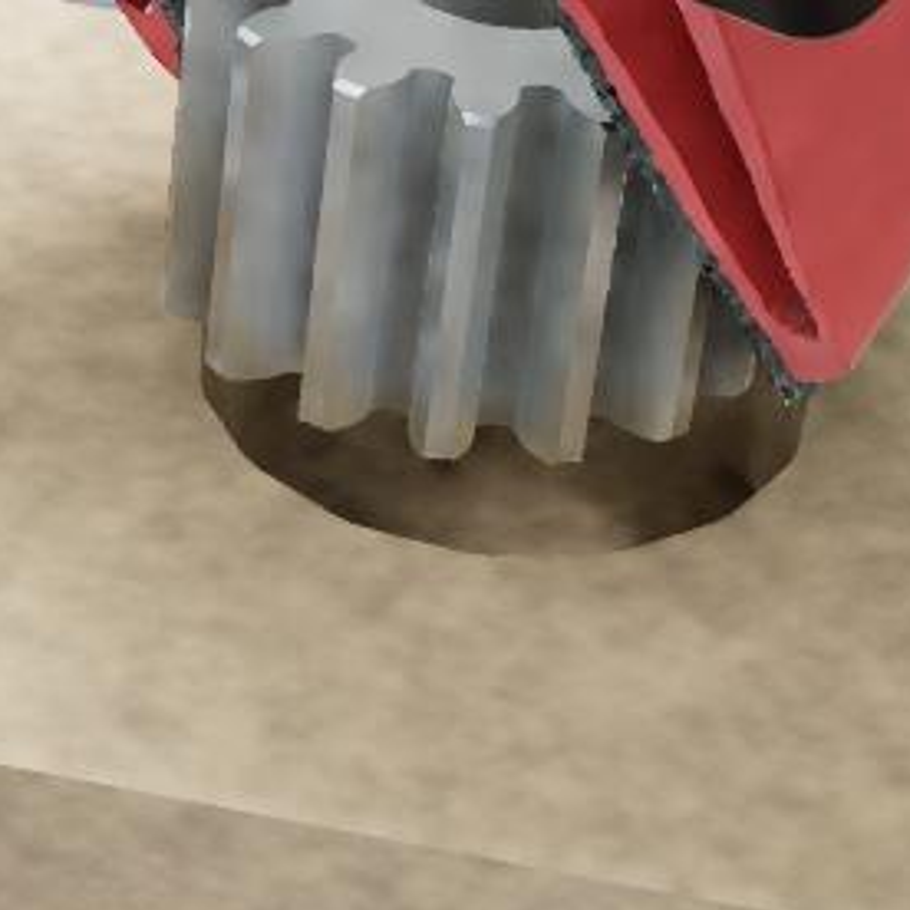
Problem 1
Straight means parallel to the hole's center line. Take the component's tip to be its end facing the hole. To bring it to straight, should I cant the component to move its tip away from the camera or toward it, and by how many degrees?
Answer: Tip away from the camera, 4°

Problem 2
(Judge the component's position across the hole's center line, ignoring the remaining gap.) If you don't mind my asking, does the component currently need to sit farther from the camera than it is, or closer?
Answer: closer

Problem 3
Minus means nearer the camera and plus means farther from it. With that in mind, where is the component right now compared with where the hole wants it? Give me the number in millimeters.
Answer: +1.1 mm

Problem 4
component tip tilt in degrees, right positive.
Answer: -2

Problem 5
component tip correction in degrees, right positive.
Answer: 2

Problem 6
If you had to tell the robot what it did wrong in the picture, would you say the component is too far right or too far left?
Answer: I'd say it's too far left.

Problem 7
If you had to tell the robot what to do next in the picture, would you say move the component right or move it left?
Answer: I'd say move it right.
